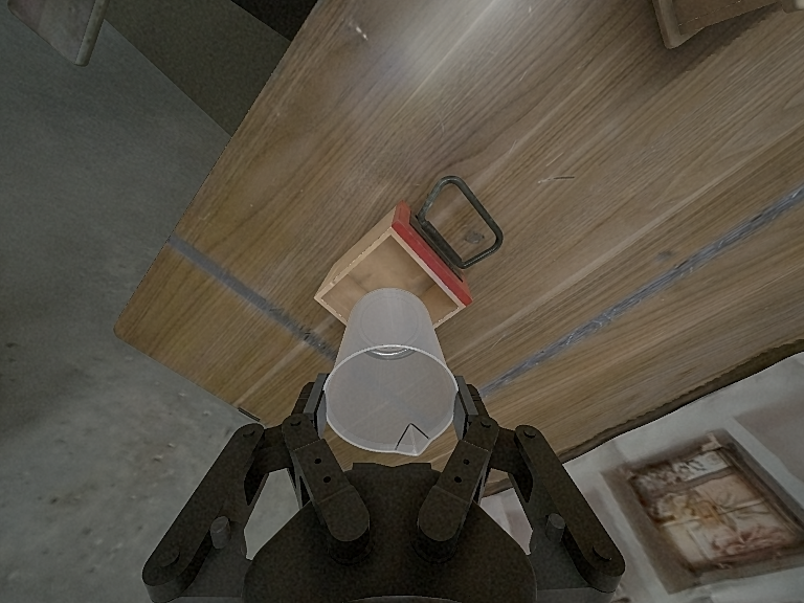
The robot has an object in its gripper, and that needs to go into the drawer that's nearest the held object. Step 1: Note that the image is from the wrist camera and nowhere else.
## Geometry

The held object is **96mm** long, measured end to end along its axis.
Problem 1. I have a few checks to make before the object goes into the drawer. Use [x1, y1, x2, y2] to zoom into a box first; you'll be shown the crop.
[240, 100, 620, 480]
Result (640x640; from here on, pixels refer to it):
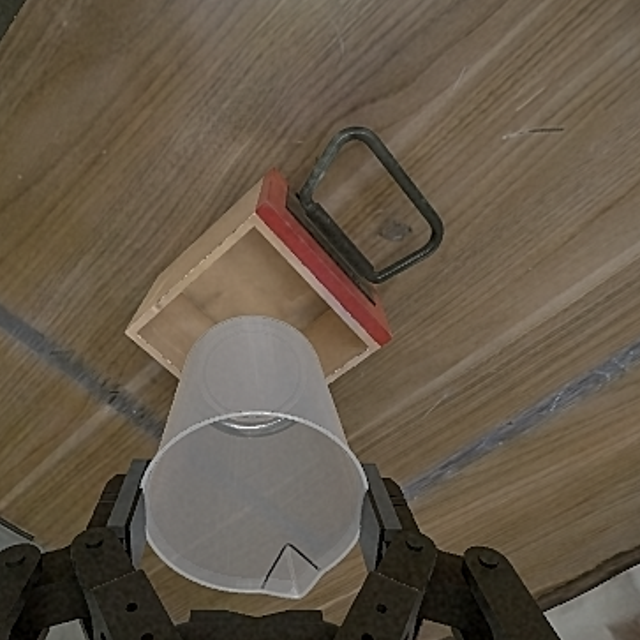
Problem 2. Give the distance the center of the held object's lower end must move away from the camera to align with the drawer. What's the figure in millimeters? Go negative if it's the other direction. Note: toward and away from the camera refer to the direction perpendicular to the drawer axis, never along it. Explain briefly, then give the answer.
Leading end at (252,374), drawer at (252,340)
Gap along the axis ≈ 59.7 mm
Pushed straight in, it lands at (260,318)
Its miss has a component of 22.7 px toward the camera
Scale that way ≈ 1.44 px/mm
Offset = 22.7 / 1.44 = 15.8 mm
=> 15.8
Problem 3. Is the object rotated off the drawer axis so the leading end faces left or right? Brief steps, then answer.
Leading end at (252,374)
50 mm back along its center line: (253,430)
If it were straight, that would be at (243,441)
The difference has a component of 8.6 px right
At about 2.43 px/mm, that's 8.6 / 2.43 = 3.5 mm
Its back end leans asin(3.5 / 50) = 4° that way, so its leading end points left
=> Left
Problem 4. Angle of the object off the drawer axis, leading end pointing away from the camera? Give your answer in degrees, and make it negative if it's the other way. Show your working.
Leading end at (252,374)
50 mm back along its center line: (253,430)
If it were straight, that would be at (243,441)
The difference has a component of 11.0 px toward the camera
At about 1.87 px/mm, that's 11.0 / 1.87 = 5.9 mm
Its back end leans asin(5.9 / 50) = 7° that way, so its leading end points away from the camera
=> 7
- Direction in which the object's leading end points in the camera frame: [-0.05, -0.40, 0.91]
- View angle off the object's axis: 28°
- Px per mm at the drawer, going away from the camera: 1.4
